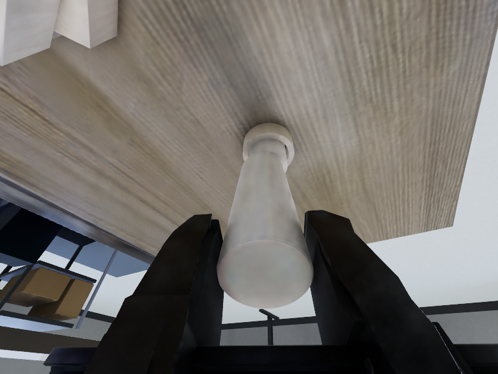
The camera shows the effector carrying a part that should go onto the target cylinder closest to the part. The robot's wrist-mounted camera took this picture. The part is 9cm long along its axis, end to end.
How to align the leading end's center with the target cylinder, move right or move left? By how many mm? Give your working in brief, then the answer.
Leading end at (262, 172), target cylinder at (268, 168)
Gap along the axis ≈ 9.7 mm
Pushed straight on, it lands at (262, 163)
Its miss has a component of 5.7 px left
Scale that way ≈ 1.36 px/mm
Offset = 5.7 / 1.36 = 4.2 mm
Answer: Right, 4.2 mm

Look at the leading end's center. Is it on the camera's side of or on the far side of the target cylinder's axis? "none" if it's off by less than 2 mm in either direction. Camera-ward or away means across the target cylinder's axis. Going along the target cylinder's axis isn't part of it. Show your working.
Leading end at (262, 172), target cylinder at (268, 168)
Gap along the axis ≈ 9.7 mm
Pushed straight on, it lands at (262, 163)
Its miss has a component of 4.7 px towards the camera
Scale that way ≈ 1.03 px/mm
Offset = 4.7 / 1.03 = 4.6 mm
Answer: Camera's side

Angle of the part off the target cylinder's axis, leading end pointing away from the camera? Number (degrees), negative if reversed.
22

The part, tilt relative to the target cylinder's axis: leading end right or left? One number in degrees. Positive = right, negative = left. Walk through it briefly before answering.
Leading end at (262, 172)
50 mm back along its center line: (263, 209)
If it were straight, that would be at (263, 236)
The difference has a component of 1.2 px right
At about 1.98 px/mm, that's 1.2 / 1.98 = 0.6 mm
Its tail end leans asin(0.6 / 50) = 1° that way, so its leading end points left
Answer: -1

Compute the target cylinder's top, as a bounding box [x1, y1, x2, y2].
[248, 152, 287, 181]

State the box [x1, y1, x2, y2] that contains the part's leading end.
[241, 152, 283, 191]

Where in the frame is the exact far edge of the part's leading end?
(263, 191)

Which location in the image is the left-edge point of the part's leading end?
(241, 173)

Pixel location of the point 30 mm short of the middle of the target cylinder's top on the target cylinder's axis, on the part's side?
(269, 199)

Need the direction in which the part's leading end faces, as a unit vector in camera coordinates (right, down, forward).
[0.05, -0.42, 0.91]

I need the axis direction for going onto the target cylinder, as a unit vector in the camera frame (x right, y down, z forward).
[0.03, -0.73, 0.69]

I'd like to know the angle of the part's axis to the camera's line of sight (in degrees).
21°

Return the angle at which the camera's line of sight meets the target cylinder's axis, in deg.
41°

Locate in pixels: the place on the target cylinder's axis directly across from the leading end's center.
(268, 177)
